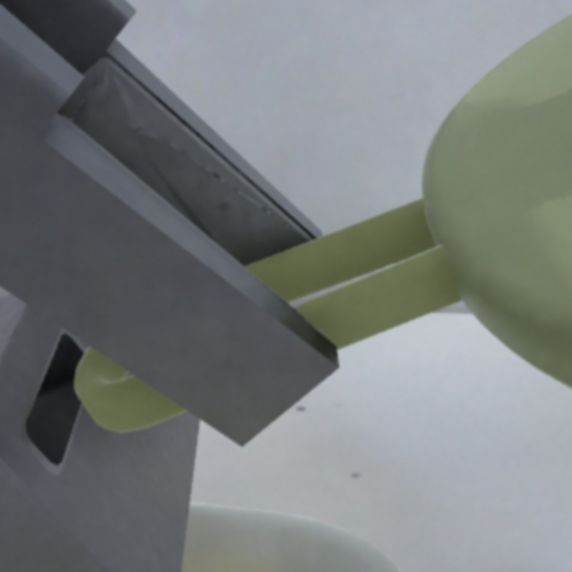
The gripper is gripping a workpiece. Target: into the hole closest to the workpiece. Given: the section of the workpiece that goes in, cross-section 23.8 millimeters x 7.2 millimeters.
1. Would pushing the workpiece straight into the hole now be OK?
No. Swing the workpiece's back end 3° toward the top of the picture and 2° toward the viewer, pivoting on its leading end. Then push it straight in.

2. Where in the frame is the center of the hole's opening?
(61, 394)

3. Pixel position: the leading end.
(84, 385)

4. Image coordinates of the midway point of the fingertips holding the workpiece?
(281, 322)

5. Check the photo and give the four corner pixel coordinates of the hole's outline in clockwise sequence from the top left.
(64, 328), (93, 365), (58, 471), (22, 431)

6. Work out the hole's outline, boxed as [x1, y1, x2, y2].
[22, 328, 93, 471]

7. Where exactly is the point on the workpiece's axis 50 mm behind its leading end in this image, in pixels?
(420, 253)

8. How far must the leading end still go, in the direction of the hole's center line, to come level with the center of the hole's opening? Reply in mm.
4 mm

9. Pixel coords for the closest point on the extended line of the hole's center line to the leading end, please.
(83, 384)

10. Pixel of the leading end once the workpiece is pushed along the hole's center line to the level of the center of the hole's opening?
(63, 395)

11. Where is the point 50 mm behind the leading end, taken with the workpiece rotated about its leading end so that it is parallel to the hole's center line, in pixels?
(410, 232)
